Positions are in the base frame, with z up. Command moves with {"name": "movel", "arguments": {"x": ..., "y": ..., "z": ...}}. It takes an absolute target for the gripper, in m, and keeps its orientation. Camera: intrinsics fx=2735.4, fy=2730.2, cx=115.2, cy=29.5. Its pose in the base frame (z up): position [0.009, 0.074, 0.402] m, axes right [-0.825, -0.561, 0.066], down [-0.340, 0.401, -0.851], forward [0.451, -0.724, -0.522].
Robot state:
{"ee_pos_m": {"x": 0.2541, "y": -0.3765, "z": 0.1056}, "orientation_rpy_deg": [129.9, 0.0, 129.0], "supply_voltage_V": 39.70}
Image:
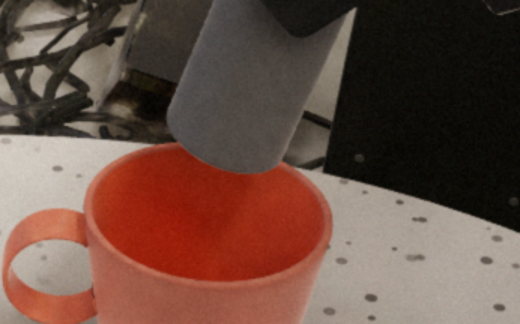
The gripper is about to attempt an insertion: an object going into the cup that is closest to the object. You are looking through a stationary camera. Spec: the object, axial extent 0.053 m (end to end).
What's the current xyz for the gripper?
{"x": 0.2541, "y": -0.3765, "z": 0.1056}
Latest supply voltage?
39.70 V
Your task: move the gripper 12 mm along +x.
{"name": "movel", "arguments": {"x": 0.2661, "y": -0.3765, "z": 0.1056}}
